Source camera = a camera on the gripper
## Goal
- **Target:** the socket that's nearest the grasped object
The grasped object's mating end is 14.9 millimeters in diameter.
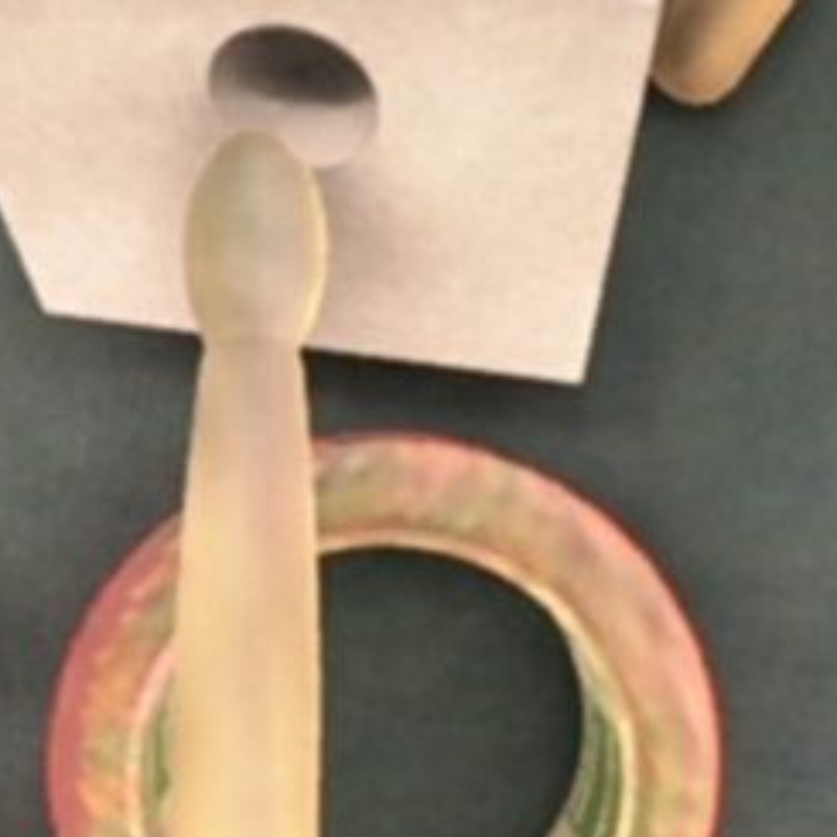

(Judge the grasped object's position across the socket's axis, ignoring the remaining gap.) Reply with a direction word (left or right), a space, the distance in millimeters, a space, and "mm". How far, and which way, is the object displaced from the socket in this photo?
left 3.0 mm

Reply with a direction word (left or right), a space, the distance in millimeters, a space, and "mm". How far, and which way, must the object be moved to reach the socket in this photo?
right 3.0 mm

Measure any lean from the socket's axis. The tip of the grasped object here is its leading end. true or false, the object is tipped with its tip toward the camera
true

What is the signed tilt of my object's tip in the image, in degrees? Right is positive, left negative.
-12°
